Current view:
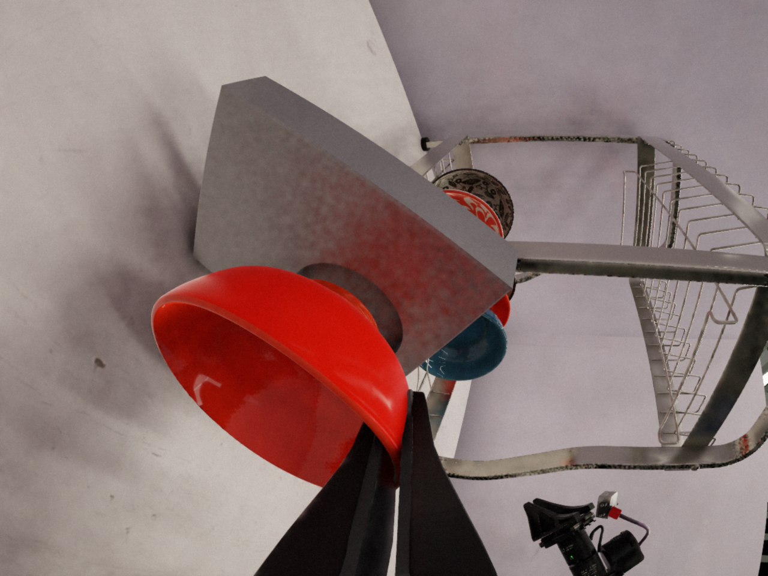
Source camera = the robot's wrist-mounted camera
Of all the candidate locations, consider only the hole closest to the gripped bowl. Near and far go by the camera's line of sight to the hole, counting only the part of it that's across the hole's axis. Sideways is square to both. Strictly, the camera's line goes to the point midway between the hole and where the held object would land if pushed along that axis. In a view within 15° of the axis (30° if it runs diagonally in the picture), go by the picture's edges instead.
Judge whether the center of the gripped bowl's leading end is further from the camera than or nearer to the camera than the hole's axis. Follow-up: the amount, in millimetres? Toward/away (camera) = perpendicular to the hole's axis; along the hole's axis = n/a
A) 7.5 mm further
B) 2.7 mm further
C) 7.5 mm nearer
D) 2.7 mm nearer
D
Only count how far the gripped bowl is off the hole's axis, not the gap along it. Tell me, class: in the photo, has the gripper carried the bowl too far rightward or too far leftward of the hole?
It has carried it too far leftward.
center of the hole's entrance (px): (342, 317)
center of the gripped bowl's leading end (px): (331, 322)
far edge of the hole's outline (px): (321, 345)
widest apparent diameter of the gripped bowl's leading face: 106 px
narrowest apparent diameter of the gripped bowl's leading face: 65 px
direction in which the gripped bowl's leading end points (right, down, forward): [0.38, -0.57, 0.73]
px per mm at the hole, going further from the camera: 1.3
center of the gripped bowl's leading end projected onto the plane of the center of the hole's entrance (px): (340, 310)
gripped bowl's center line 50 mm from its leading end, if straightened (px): (270, 403)
